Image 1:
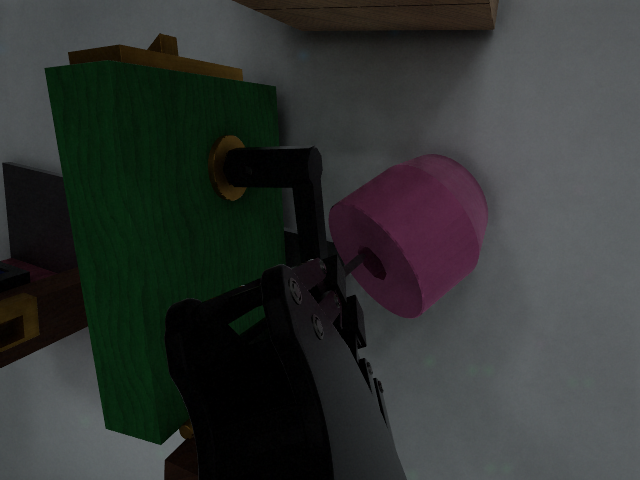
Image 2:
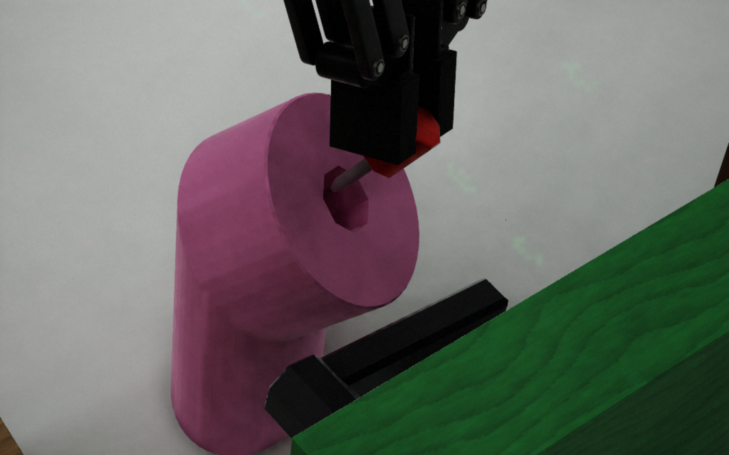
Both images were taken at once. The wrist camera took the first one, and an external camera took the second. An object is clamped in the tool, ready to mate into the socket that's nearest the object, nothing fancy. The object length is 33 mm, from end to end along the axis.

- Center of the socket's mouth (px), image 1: (371, 262)
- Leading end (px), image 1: (364, 254)
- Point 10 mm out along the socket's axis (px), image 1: (352, 277)
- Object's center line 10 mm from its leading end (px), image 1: (347, 269)
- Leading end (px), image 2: (332, 189)
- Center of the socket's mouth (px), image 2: (346, 199)
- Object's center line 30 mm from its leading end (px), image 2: (415, 130)
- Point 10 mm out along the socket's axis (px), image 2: (376, 186)
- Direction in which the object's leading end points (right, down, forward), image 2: [-0.64, 0.43, 0.64]
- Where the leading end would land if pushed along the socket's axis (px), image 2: (322, 193)
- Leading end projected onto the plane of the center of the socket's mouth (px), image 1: (371, 249)
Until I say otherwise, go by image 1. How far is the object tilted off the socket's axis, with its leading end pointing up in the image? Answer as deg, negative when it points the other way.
4
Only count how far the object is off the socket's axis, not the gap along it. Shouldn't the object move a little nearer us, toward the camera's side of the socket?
No
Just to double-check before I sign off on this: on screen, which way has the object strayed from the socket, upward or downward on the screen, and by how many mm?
Upward, 4 mm
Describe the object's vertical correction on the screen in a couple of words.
Move it down
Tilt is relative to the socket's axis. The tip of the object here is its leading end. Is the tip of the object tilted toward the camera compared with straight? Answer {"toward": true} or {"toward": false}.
{"toward": false}
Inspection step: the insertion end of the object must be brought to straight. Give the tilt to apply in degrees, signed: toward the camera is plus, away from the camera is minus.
9°
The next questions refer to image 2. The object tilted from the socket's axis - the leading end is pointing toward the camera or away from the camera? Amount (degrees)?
Away, 2°
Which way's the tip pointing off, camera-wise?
Away from the camera.
